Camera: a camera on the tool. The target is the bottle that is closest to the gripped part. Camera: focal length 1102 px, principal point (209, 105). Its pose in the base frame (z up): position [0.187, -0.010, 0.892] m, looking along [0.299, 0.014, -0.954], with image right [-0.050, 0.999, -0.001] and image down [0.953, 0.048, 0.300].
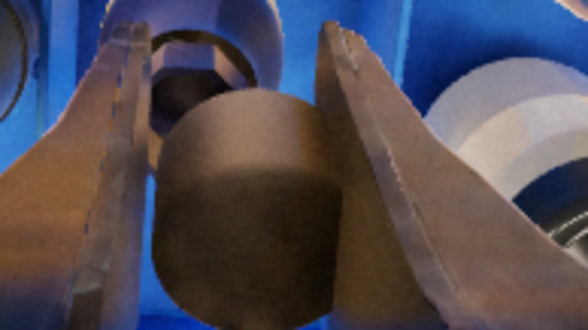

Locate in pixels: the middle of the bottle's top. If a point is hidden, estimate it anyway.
(185, 127)
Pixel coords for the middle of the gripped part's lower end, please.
(254, 172)
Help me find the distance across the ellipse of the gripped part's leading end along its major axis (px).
195
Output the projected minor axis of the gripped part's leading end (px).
162
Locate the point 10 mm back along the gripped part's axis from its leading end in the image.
(256, 214)
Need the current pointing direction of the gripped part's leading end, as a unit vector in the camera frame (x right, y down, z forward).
[0.00, -0.50, 0.86]
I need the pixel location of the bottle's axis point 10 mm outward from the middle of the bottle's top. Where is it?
(184, 148)
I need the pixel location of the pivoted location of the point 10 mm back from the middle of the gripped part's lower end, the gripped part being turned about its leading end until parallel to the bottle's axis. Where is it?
(256, 200)
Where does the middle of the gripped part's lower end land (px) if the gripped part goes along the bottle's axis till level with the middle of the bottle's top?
(248, 119)
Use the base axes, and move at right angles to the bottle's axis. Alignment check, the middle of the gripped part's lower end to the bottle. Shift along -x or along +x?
+x
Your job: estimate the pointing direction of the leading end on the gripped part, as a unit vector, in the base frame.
[-0.22, -0.01, -0.98]
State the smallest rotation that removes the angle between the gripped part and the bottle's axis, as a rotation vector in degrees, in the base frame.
[1, -13, 0]
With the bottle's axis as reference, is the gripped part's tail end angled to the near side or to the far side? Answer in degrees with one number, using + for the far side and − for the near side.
+12.7
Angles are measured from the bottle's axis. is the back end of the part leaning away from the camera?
yes
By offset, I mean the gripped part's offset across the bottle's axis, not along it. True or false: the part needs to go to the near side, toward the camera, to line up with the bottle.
False
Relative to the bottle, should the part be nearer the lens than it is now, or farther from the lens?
Farther
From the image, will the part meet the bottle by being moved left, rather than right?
Yes
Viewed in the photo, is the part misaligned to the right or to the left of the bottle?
Right
